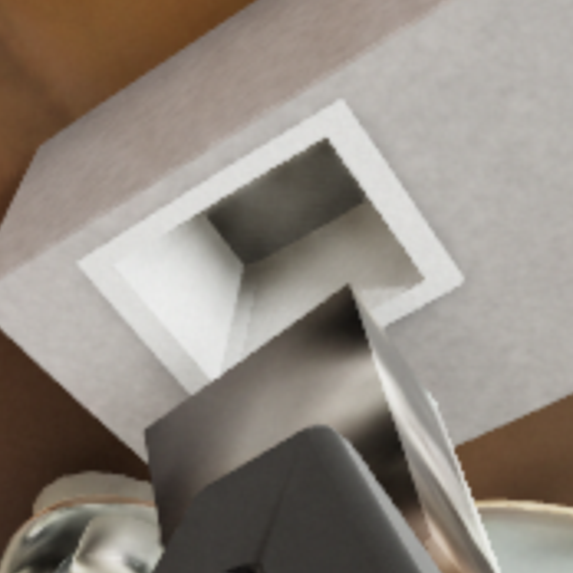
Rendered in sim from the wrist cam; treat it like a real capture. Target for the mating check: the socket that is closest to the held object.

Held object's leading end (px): (290, 416)
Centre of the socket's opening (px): (268, 273)
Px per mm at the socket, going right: 9.0
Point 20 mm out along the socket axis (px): (243, 400)
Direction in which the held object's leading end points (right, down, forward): [-0.11, -0.39, 0.91]
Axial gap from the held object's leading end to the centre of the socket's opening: 16.6 mm
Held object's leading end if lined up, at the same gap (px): (248, 376)
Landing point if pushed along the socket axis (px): (306, 312)

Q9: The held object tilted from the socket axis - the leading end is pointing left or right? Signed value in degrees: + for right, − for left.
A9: -10

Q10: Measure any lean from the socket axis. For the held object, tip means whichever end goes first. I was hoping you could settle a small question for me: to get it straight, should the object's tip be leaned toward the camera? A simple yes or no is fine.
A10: Yes

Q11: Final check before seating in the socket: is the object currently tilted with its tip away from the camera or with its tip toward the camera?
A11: It is tilted with its tip 12° away from the camera.

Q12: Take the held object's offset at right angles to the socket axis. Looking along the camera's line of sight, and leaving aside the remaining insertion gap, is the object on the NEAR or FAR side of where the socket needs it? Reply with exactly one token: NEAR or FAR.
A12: FAR
